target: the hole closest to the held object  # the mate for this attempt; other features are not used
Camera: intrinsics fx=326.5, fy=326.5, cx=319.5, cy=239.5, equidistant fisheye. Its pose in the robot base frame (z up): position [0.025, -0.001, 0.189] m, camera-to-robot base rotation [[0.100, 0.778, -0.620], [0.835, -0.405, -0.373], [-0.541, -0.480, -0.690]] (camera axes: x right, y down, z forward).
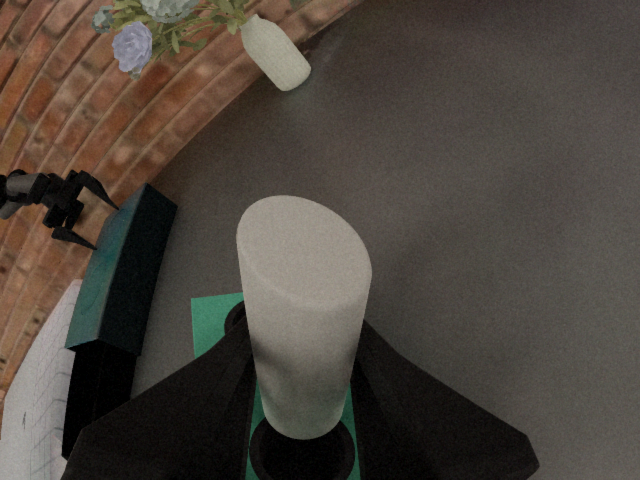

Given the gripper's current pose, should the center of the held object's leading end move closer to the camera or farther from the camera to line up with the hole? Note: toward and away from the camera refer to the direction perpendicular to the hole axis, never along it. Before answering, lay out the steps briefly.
Leading end at x=303, y=405, hole at x=302, y=450
Gap along the axis ≈ 3.3 mm
Pushed straight in, it lands at x=302, y=407
Its miss has a component of 41.8 px farther from the camera
Scale that way ≈ 2.11 px/mm
Offset = 41.8 / 2.11 = 19.8 mm
=> Closer
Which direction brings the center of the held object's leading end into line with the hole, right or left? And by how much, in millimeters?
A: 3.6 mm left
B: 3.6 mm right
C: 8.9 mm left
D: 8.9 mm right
B
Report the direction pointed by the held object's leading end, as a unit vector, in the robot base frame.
[0.29, -0.58, -0.76]
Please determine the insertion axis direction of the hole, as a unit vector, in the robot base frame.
[0.24, -0.64, -0.73]
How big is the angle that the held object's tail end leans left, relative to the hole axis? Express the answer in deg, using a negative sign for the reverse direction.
4
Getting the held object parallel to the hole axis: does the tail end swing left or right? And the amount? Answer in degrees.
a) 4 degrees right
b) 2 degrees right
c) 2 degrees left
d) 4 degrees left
a
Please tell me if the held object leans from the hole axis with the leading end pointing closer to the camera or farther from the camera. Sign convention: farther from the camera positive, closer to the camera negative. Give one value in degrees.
-2
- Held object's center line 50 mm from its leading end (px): x=304, y=332
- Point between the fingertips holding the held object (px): x=304, y=326
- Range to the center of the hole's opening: 14.2 cm
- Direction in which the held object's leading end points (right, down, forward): [-0.05, 0.83, 0.56]
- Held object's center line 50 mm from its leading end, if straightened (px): x=314, y=339
